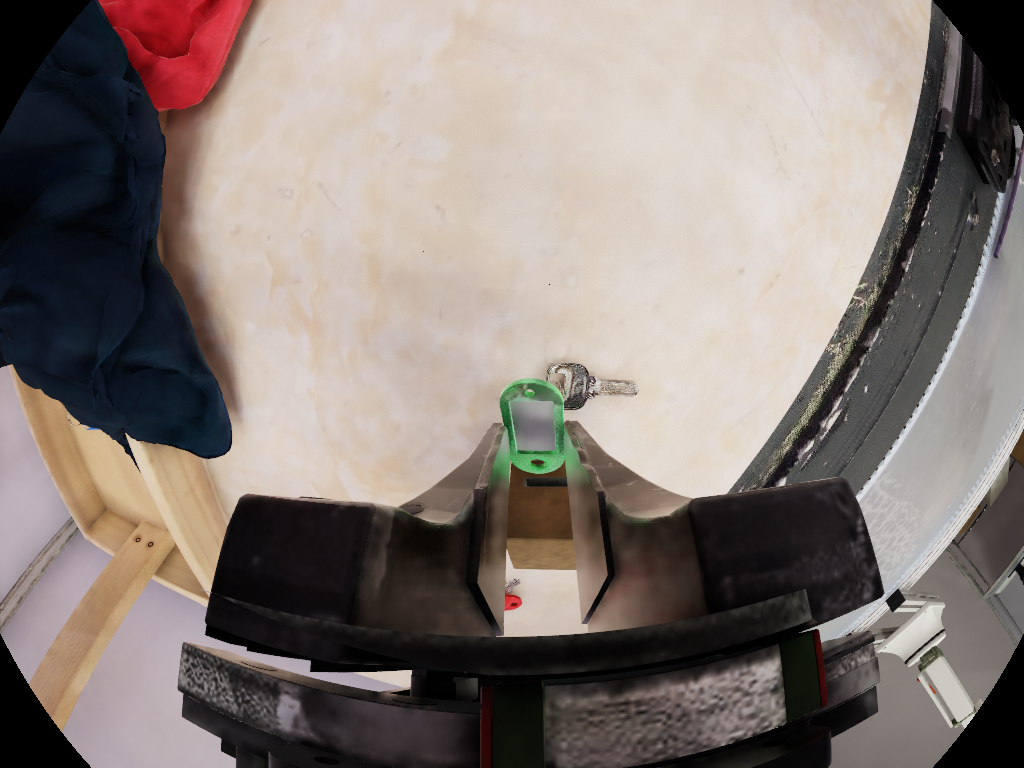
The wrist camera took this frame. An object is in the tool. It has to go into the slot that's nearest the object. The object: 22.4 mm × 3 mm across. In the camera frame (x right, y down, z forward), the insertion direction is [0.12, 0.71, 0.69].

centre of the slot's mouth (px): (552, 482)
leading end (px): (538, 471)
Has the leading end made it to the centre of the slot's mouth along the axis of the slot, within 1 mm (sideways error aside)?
no
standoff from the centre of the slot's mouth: 16.1 mm
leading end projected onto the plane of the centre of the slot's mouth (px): (540, 490)
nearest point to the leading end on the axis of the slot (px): (550, 462)
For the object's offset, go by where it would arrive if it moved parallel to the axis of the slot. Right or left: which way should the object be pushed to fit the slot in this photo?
It should be pushed to the right.
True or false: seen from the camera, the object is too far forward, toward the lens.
True
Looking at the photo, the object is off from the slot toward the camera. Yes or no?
Yes
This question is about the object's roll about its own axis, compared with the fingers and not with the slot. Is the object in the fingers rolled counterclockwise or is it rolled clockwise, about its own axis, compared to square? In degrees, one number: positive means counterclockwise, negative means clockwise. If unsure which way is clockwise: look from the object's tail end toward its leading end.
-7
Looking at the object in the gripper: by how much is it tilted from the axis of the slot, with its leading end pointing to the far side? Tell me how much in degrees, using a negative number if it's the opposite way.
-4
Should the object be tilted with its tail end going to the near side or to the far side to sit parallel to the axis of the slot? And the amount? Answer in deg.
near side, 4°
